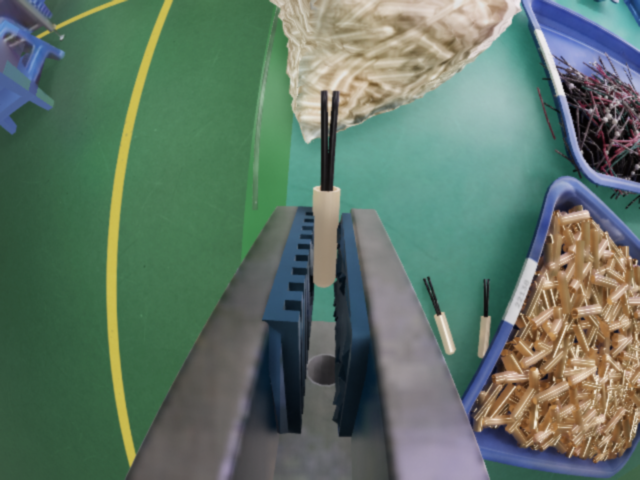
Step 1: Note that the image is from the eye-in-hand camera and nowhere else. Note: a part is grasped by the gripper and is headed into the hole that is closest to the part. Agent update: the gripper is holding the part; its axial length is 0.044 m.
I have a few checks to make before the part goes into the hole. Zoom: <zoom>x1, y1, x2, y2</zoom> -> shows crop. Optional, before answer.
<zoom>70, 120, 410, 460</zoom>
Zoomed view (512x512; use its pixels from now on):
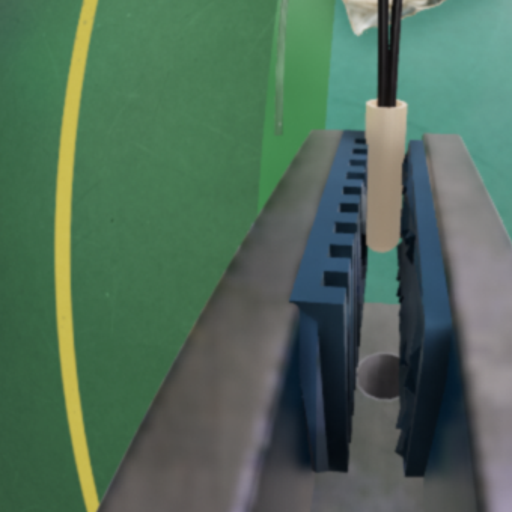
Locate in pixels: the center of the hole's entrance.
(385, 375)
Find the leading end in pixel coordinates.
(381, 246)
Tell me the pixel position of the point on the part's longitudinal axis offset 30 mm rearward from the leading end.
(388, 54)
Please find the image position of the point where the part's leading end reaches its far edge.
(382, 237)
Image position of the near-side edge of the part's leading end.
(380, 255)
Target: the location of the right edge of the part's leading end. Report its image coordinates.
(399, 247)
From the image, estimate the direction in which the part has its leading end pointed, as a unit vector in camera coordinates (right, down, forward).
[-0.03, 0.92, 0.39]
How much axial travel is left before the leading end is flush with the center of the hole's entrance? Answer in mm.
31 mm
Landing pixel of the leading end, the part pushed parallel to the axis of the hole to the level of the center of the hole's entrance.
(374, 366)
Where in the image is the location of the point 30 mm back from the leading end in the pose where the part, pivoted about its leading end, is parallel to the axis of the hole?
(391, 59)
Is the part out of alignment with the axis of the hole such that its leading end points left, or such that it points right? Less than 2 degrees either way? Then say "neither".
neither
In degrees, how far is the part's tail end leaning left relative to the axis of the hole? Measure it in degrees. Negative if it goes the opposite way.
1
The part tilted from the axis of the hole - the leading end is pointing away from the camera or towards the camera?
towards
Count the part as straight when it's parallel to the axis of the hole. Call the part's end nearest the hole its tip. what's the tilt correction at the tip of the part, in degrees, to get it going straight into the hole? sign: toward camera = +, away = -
-6°
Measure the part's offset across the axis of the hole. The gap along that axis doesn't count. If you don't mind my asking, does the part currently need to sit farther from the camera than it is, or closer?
closer
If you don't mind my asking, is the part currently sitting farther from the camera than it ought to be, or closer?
farther
